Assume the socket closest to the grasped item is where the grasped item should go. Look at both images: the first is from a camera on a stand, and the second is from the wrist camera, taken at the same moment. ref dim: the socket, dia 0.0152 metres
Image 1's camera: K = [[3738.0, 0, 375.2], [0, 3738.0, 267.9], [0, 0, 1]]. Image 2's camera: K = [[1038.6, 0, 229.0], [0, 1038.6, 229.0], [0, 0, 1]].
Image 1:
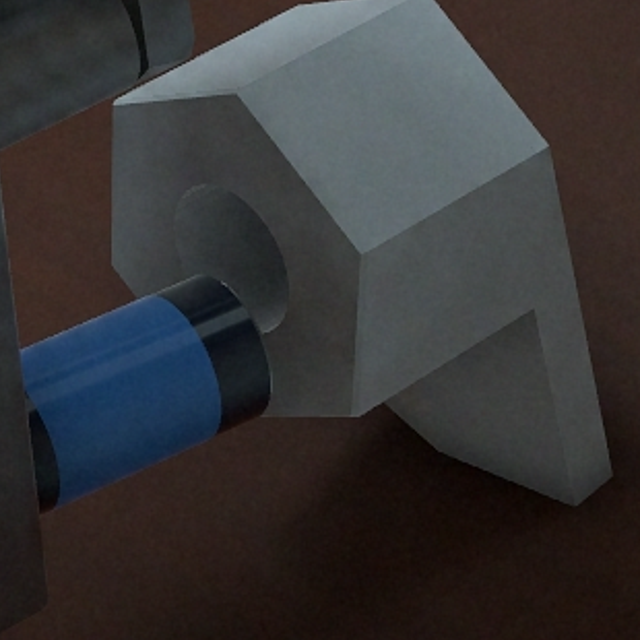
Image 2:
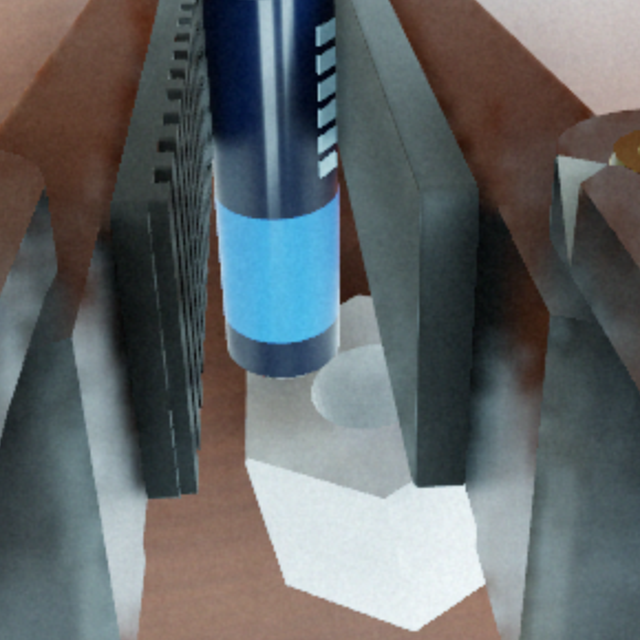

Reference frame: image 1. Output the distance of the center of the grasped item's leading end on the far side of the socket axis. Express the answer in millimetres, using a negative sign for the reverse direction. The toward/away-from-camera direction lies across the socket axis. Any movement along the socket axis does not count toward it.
-7
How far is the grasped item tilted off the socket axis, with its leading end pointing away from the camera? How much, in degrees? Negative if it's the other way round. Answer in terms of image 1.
-8
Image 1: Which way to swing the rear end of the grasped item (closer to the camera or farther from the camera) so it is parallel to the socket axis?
Closer
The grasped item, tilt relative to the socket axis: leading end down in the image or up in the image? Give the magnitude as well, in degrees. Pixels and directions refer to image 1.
Down, 6°
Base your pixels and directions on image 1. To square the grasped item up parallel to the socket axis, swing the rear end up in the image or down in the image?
Down
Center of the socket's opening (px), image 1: (231, 259)
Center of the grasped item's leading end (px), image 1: (244, 338)
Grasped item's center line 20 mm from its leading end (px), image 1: (58, 420)
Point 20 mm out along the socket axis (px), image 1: (73, 348)
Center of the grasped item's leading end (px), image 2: (283, 353)
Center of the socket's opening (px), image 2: (369, 385)
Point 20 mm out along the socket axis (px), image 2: (343, 264)
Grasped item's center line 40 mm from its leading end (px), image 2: (270, 58)
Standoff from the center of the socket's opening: 8 mm
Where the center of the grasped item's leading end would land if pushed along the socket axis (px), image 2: (296, 398)
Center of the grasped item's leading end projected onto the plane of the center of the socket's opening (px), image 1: (305, 303)
